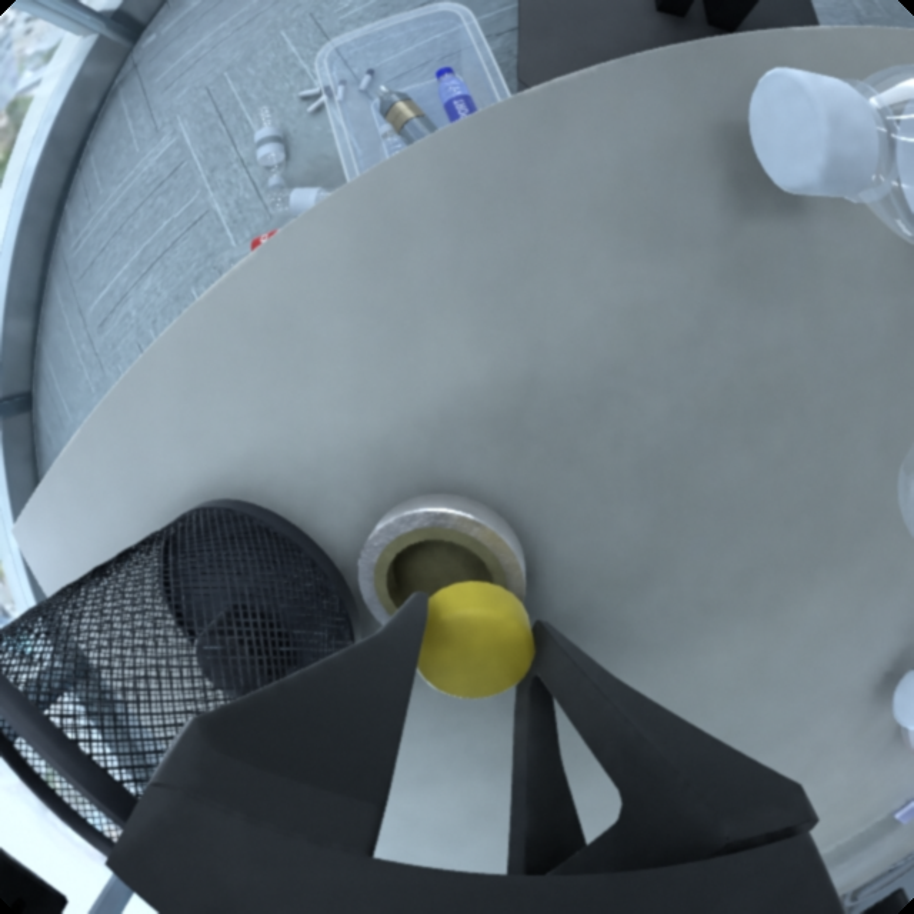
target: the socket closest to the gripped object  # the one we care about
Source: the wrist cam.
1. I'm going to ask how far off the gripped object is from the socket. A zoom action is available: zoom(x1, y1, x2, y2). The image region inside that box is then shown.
zoom(330, 440, 600, 710)
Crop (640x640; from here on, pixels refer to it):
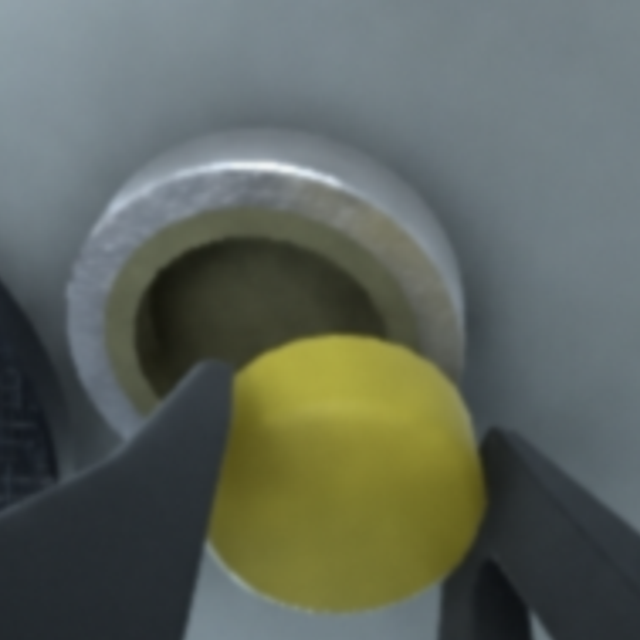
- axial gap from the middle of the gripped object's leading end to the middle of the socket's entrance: 11 mm
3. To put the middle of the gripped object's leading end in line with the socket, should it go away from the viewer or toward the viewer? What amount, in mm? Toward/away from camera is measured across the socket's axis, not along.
3 mm toward
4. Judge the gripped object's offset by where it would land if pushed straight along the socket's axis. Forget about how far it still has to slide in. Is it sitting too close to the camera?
No
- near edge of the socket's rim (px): (278, 238)
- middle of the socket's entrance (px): (259, 350)
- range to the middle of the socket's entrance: 12.2 cm
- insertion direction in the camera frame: [0.11, -0.28, 0.95]
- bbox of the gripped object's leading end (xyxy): [205, 335, 472, 549]
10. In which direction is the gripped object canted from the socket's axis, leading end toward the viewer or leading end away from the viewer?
away
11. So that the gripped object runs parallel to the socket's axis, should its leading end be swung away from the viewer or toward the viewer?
toward
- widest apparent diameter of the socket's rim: 259 px
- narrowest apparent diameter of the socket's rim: 211 px
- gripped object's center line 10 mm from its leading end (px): (340, 506)
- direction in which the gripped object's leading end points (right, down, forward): [0.02, -0.22, 0.98]
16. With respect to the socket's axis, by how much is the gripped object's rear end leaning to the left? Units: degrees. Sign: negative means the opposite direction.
-5
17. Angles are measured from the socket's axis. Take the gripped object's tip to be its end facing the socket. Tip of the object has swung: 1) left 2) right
1
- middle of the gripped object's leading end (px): (339, 450)
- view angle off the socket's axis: 34°
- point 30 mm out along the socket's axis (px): (211, 522)
